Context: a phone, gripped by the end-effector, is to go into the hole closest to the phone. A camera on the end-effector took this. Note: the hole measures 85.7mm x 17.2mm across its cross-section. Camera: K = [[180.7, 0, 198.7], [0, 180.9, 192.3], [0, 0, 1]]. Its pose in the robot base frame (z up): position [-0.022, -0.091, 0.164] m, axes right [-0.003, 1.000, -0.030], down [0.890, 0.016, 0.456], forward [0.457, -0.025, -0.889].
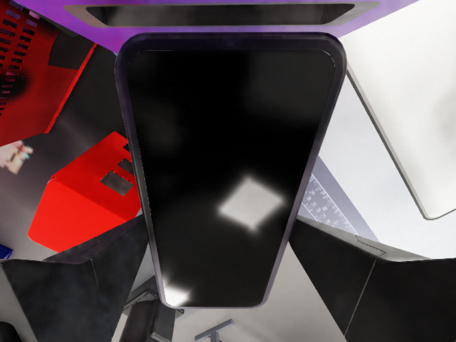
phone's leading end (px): [231, 34]
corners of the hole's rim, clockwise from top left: [80, 6], [360, 3], [326, 24], [107, 26]
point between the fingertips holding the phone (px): [213, 221]
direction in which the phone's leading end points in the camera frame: [0.00, -0.86, -0.51]
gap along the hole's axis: 6.6 mm
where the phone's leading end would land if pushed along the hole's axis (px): [233, 7]
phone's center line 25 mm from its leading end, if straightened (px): [225, 116]

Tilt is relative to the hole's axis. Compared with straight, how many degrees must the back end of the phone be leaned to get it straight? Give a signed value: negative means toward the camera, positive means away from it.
-3.8°

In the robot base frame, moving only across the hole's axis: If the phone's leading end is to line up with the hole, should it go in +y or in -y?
-y

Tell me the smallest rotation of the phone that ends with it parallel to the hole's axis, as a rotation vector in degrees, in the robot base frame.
[0, -4, 0]

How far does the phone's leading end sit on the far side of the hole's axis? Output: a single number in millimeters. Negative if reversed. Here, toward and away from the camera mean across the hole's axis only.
-6.4

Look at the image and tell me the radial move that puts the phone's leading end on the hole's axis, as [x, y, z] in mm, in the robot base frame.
[0.0, -4.9, -6.8]

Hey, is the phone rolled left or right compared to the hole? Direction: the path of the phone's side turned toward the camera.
right
